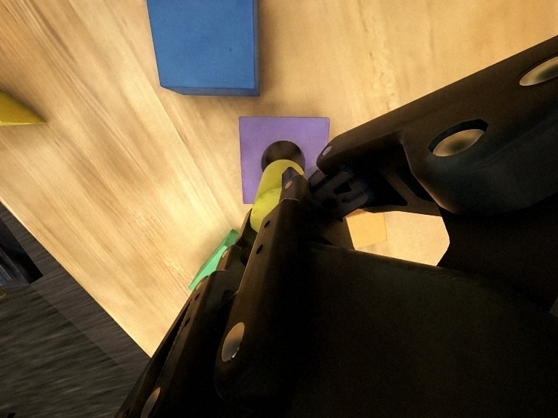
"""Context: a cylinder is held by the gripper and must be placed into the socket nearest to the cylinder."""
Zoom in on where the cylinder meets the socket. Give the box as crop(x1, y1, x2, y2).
crop(230, 120, 340, 230)
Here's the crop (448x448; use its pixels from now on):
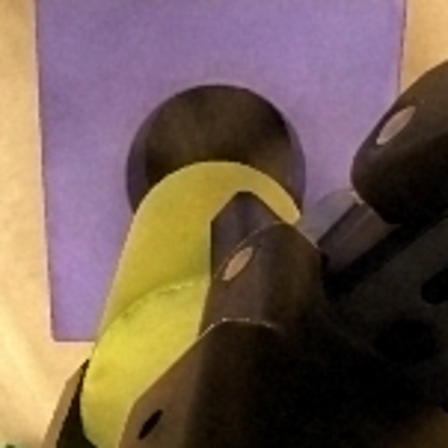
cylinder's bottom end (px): [217, 249]
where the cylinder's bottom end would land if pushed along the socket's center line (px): [217, 243]
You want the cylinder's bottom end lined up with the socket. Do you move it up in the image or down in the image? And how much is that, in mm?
14 mm up
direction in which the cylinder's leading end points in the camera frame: [0.02, -0.42, 0.91]
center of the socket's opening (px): [216, 179]
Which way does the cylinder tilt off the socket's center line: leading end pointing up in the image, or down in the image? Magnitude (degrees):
4 degrees up
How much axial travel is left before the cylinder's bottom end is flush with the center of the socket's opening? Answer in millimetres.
Hard to tell from nearly end-on: about 0 to 16 mm. A side view would help.
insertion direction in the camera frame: [0.01, -0.36, 0.93]
